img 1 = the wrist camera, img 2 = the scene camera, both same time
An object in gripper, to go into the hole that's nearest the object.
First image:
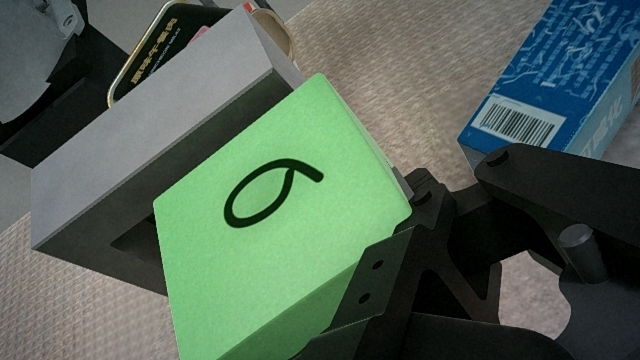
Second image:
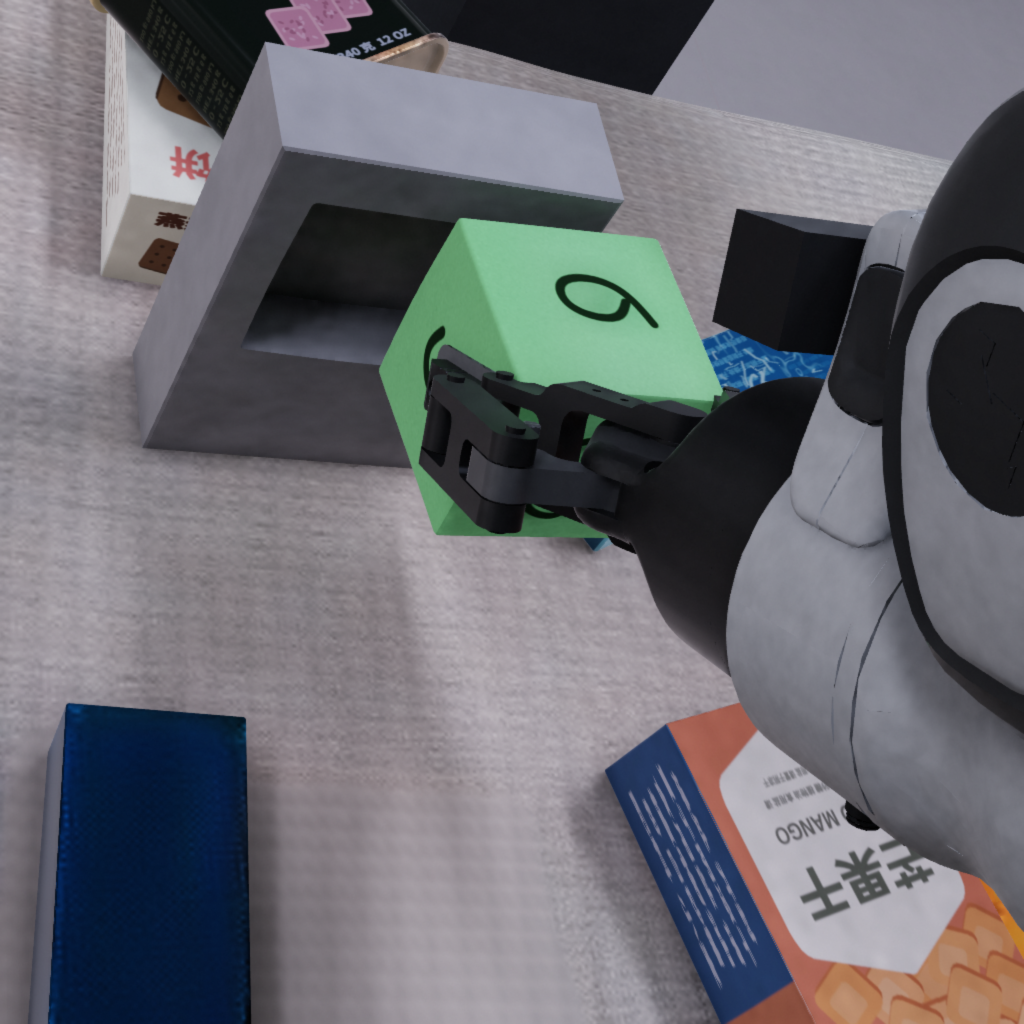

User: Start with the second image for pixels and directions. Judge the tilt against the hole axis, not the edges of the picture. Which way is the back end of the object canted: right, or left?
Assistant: It's canted right.

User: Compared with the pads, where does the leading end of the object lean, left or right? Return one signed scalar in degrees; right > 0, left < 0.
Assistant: 0

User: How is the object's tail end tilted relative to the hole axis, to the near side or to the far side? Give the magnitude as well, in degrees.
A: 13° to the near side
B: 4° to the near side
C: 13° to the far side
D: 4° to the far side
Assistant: B

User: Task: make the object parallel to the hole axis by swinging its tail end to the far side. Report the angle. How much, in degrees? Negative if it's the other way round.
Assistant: +4

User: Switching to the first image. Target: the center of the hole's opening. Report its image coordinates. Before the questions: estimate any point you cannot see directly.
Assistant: [239, 227]

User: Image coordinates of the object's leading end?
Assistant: [289, 188]

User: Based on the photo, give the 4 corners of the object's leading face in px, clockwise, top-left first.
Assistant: [149, 199], [318, 68], [404, 180], [268, 275]

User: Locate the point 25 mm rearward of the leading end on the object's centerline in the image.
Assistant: [310, 237]

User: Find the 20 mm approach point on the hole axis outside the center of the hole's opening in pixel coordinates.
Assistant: [251, 265]

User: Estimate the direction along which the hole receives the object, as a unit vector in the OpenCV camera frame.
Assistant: [-0.34, -0.72, 0.61]

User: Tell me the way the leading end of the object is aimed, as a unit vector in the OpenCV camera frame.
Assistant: [-0.33, -0.64, 0.70]

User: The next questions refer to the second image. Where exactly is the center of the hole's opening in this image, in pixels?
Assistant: [385, 293]

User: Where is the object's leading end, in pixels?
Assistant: [514, 304]

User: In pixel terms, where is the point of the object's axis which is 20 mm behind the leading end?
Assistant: [532, 351]

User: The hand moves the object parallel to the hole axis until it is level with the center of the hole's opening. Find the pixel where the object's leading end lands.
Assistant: [506, 269]

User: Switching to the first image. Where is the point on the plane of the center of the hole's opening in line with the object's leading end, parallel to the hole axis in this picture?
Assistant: [278, 162]

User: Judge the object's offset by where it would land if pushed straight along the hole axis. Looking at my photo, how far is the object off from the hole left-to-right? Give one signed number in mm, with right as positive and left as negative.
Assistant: +24.1 mm
